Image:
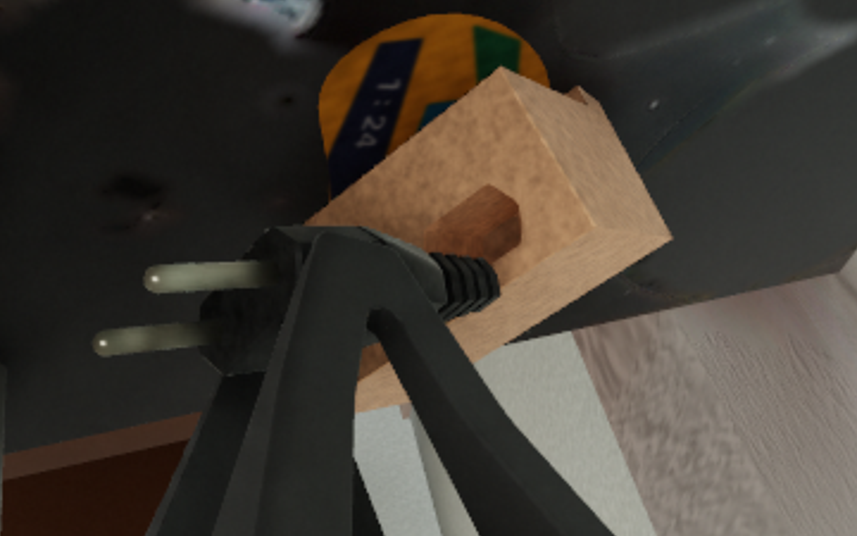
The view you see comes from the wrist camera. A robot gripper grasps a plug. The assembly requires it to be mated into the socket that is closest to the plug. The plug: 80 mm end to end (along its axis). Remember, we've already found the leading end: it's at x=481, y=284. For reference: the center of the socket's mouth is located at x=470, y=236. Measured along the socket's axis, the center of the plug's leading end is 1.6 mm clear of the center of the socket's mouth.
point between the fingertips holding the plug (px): x=310, y=295

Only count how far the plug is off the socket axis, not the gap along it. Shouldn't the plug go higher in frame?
Yes

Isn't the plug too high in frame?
No
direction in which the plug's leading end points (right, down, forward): [0.72, 0.05, 0.69]

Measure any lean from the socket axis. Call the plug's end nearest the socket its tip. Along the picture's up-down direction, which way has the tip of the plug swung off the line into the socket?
Upward

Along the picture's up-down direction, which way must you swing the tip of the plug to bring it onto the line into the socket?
Downward
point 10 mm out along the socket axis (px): x=446, y=234
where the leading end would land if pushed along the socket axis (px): x=484, y=284

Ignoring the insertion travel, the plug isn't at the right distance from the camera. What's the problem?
It's too close to the camera.

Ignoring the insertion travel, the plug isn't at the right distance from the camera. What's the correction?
Move it farther from the camera.
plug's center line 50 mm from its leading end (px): x=287, y=300

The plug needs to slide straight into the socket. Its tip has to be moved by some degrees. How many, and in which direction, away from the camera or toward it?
12.4 degrees, away from the camera.

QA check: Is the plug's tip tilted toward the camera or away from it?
The tip is tilted 12.4° toward the camera.
